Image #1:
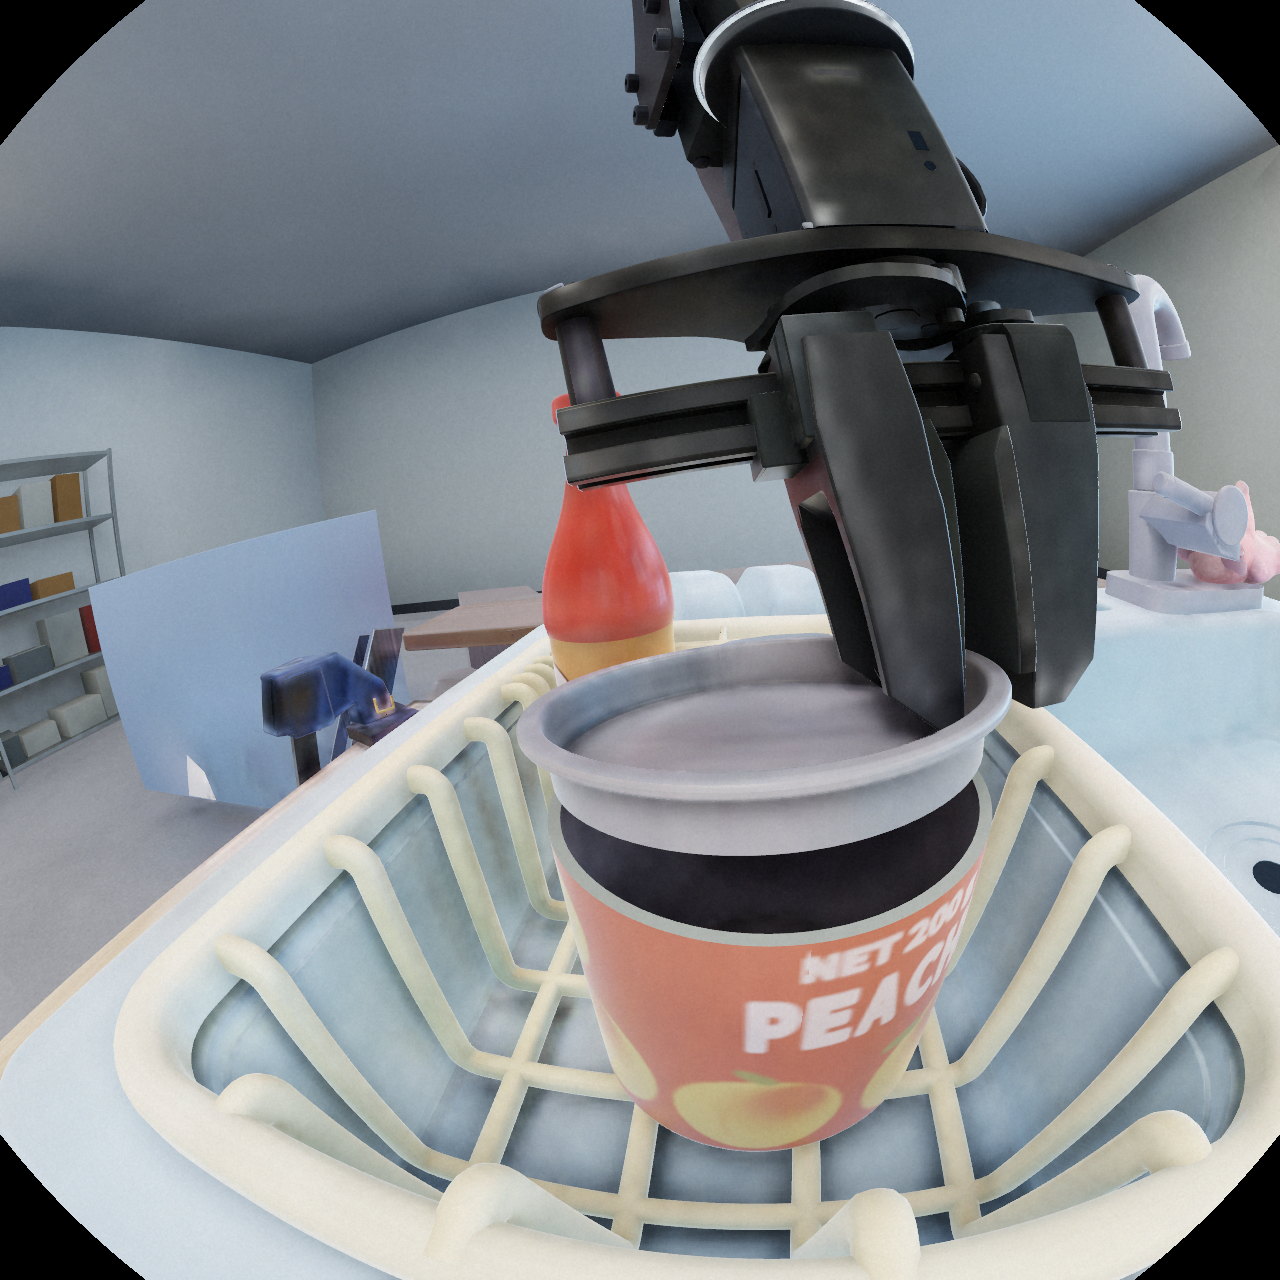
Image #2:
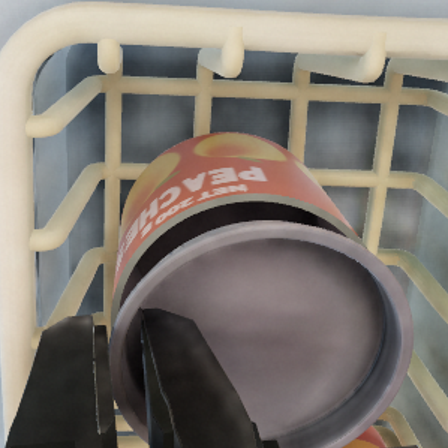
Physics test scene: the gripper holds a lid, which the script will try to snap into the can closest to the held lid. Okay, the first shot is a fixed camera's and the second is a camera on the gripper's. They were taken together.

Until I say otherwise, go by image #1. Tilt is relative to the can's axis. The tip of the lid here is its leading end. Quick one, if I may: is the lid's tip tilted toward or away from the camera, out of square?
Toward

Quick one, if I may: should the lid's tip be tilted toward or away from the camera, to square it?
Away

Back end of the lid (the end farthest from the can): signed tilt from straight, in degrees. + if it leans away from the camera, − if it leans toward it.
6°

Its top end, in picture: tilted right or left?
left

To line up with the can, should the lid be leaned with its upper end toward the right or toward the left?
Its upper end should be leaned toward the right.

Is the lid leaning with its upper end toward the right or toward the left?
Its upper end is leaning toward the left.
